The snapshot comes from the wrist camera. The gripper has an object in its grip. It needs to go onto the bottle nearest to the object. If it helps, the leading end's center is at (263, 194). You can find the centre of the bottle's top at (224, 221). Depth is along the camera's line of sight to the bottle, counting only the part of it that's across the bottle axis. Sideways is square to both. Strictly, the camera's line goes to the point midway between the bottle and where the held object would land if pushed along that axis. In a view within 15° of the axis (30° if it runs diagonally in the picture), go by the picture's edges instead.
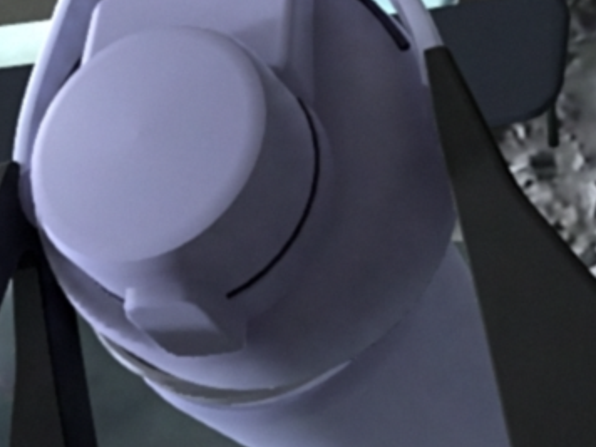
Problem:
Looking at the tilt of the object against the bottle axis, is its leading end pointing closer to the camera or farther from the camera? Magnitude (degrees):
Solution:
farther, 5°
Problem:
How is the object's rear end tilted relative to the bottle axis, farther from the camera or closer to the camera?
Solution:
closer
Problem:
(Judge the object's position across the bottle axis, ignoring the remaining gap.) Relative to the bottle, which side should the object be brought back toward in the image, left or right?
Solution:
Left
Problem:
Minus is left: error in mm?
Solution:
8 mm
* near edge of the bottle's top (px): (330, 337)
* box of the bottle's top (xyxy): [78, 77, 395, 389]
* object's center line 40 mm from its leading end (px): (158, 80)
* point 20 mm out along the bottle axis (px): (172, 167)
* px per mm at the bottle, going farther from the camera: 4.3
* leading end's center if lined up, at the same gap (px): (210, 206)
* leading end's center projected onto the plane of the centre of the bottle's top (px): (277, 209)
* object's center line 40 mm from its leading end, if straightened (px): (151, 61)
